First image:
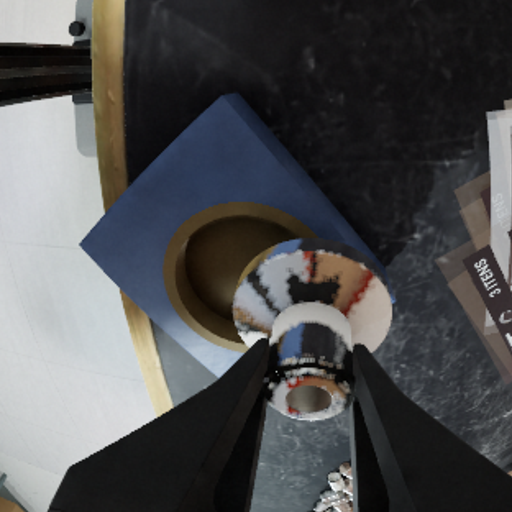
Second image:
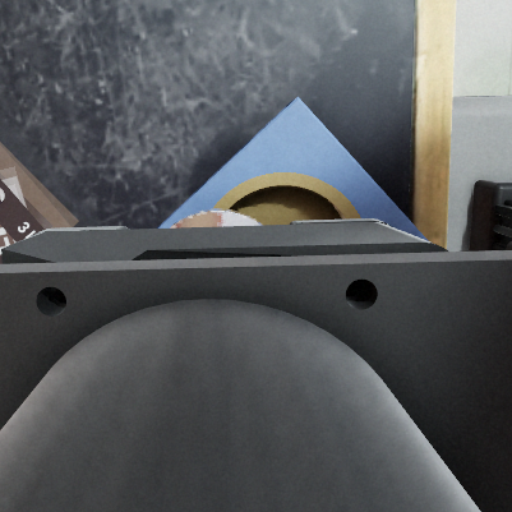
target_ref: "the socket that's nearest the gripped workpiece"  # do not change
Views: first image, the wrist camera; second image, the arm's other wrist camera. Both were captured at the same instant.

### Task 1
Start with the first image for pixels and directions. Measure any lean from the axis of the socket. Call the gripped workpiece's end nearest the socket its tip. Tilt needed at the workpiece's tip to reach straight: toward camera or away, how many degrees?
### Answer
Away, 5.0°
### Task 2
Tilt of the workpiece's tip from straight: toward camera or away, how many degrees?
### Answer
Toward, 5.0°
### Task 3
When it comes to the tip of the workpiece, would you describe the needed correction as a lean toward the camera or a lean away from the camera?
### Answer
Away
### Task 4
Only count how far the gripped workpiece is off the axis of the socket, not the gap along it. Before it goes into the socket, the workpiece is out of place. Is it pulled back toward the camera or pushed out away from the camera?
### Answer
Pulled back
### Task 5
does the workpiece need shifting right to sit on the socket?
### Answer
no
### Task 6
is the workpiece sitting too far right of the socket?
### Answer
yes
